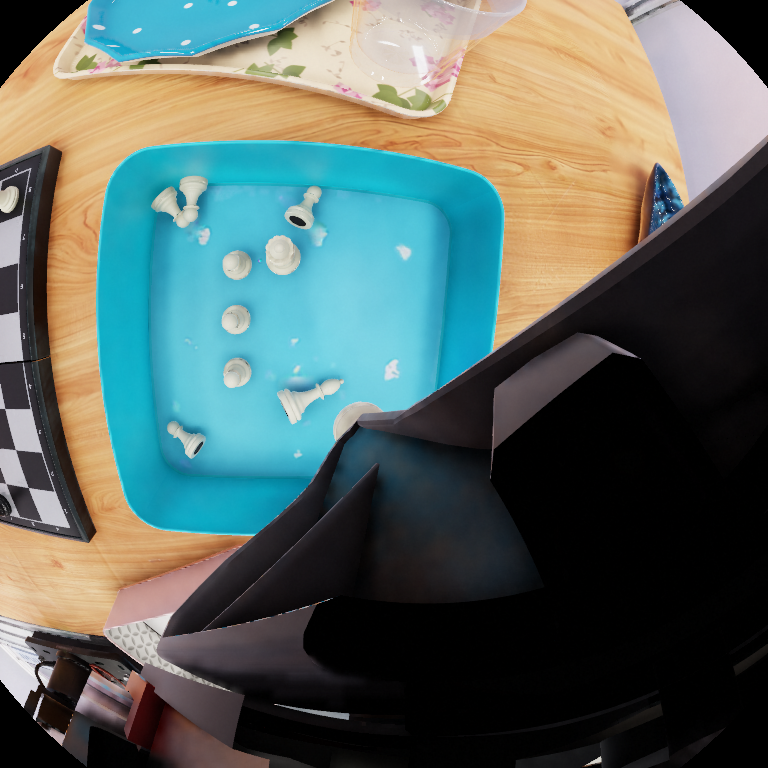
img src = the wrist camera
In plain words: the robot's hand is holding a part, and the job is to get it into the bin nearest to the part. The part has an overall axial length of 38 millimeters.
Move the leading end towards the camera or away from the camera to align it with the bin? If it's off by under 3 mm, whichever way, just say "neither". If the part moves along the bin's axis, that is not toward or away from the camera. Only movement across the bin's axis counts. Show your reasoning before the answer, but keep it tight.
Leading end at (360, 428), bin at (293, 356)
Gap along the axis ≈ 23.9 mm
Pushed straight in, it lands at (350, 407)
Its miss has a component of 64.8 px away from the camera
Scale that way ≈ 2.35 px/mm
Offset = 64.8 / 2.35 = 27.6 mm
Answer: Towards
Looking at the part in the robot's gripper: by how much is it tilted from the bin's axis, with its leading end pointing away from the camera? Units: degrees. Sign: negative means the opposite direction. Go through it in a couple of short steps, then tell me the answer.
Leading end at (360, 428)
10 mm back along its center line: (366, 436)
If it were straight, that would be at (365, 439)
The difference has a component of 2.3 px towards the camera
At about 2.69 px/mm, that's 2.3 / 2.69 = 0.9 mm
Its back end leans asin(0.9 / 10) = 5° that way, so its leading end points away from the camera
Answer: 5
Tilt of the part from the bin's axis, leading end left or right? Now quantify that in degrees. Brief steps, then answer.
Leading end at (360, 428)
10 mm back along its center line: (366, 436)
If it were straight, that would be at (365, 439)
The difference has a component of 1.8 px right
At about 3.0 px/mm, that's 1.8 / 3.0 = 0.6 mm
Its back end leans asin(0.6 / 10) = 3° that way, so its leading end points left
Answer: Left, 3°
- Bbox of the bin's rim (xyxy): [115, 154, 503, 526]
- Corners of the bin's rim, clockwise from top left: (115, 154), (503, 182), (460, 519), (134, 526)
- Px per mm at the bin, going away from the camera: 2.5
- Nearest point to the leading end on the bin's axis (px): (292, 369)
